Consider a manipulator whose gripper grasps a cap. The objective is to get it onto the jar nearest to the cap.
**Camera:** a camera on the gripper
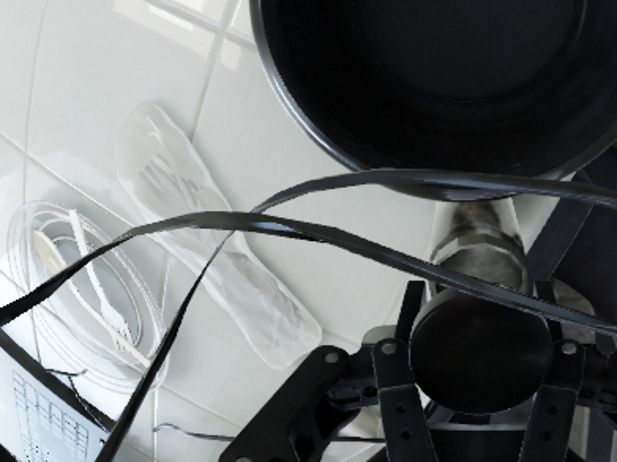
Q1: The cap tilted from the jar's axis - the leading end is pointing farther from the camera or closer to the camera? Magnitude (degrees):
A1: farther, 10°
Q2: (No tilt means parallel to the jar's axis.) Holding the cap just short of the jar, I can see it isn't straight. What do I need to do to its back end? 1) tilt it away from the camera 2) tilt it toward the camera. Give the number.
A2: 1
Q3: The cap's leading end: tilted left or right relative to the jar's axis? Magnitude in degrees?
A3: 0°
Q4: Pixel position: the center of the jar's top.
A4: (478, 287)
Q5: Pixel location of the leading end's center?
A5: (480, 343)
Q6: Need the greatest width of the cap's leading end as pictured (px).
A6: 138 px
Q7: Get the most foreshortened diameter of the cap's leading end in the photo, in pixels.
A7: 116 px
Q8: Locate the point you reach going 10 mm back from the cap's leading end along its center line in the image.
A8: (480, 359)
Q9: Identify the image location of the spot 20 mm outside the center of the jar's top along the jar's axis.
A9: (480, 318)
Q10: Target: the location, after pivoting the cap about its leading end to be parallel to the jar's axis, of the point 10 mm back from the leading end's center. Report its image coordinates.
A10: (481, 363)
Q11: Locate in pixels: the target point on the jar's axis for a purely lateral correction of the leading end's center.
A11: (481, 342)
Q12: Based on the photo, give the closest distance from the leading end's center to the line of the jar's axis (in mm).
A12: 0.4 mm
